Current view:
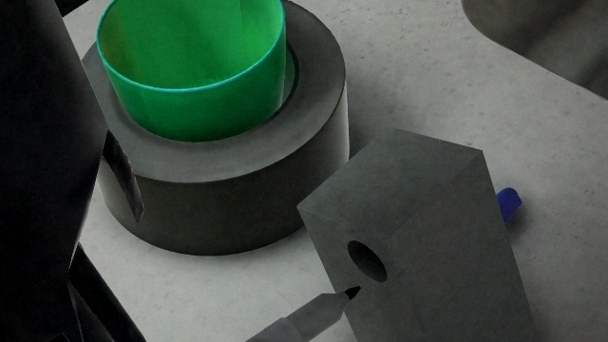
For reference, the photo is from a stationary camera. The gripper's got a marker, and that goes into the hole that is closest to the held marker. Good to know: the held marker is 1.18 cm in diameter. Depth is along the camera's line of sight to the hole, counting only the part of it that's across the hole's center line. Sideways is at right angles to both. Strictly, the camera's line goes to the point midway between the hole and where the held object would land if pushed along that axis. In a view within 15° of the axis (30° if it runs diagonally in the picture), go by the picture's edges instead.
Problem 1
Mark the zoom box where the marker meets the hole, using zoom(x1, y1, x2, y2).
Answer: zoom(230, 142, 430, 342)
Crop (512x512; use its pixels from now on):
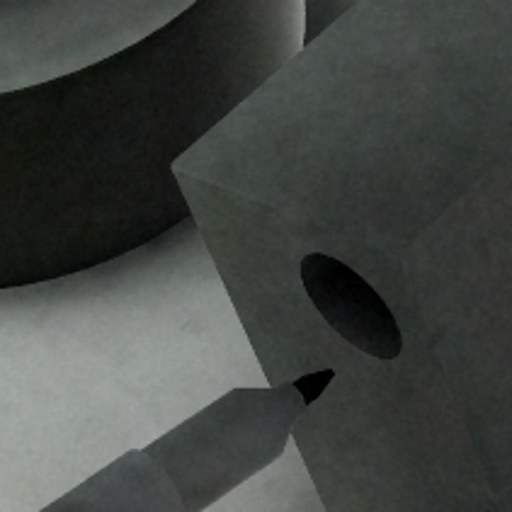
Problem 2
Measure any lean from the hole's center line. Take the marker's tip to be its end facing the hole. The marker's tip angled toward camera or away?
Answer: away
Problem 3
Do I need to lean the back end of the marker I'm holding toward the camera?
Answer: No.
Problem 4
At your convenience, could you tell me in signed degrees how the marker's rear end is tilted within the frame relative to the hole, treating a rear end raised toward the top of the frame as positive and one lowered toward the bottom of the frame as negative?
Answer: +9°
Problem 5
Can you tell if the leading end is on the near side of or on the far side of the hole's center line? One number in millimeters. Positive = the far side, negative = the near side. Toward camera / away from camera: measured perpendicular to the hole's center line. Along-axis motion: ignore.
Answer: 7.9
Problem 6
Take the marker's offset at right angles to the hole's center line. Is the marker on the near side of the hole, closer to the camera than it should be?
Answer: No
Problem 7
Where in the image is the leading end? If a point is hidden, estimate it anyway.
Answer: (333, 371)
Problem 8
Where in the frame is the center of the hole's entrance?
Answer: (350, 306)
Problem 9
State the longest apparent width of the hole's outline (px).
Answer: 137 px
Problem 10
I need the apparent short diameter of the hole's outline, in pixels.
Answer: 56 px
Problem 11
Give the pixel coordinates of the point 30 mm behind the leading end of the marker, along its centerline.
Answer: (155, 491)
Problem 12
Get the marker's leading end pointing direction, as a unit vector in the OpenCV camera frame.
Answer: [0.75, -0.43, 0.50]
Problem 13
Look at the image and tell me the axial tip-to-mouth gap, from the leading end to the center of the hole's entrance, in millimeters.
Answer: 4.4 mm
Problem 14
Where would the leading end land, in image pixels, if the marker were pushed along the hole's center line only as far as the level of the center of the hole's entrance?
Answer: (356, 349)
